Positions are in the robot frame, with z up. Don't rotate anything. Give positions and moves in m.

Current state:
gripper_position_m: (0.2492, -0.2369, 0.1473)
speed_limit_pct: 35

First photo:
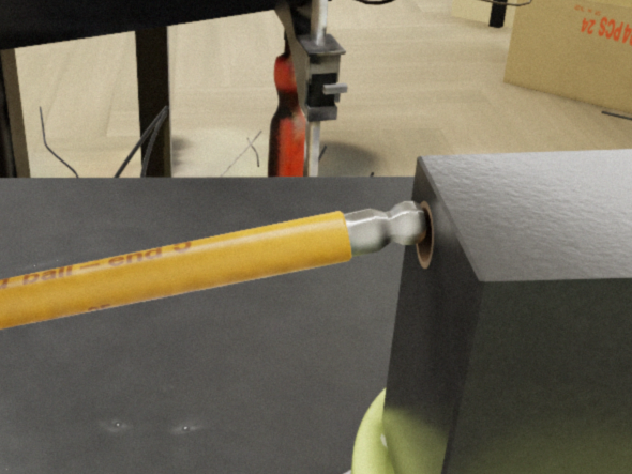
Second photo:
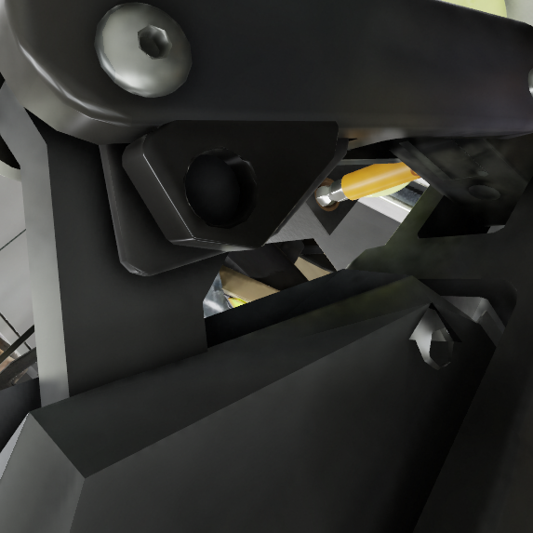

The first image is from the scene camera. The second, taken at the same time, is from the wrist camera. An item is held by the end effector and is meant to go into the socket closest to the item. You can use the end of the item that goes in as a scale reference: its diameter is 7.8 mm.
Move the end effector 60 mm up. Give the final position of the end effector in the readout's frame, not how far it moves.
(0.2492, -0.2369, 0.2073)
